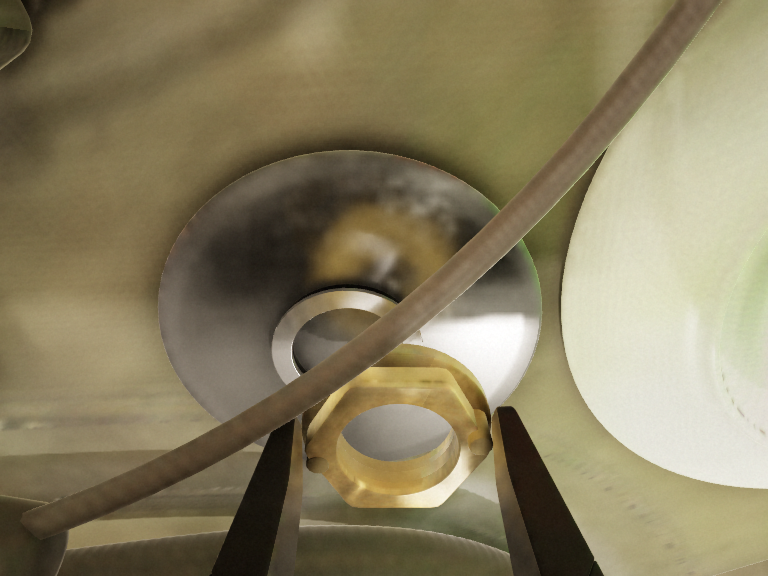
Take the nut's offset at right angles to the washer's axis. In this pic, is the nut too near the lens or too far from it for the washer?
Too near
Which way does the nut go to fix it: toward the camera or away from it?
Away from the camera, 3.1 mm.
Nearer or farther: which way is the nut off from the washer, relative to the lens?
Nearer
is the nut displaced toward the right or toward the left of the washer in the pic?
toward the right
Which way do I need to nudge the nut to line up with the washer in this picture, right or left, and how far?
Left, 12.6 mm
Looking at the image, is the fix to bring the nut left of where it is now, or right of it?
The fix is to bring it left.
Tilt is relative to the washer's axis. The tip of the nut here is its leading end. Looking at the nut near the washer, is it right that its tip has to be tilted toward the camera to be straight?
Yes
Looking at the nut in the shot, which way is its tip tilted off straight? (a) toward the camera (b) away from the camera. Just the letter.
b
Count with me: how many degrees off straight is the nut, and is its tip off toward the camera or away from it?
3.5 degrees, away from the camera.
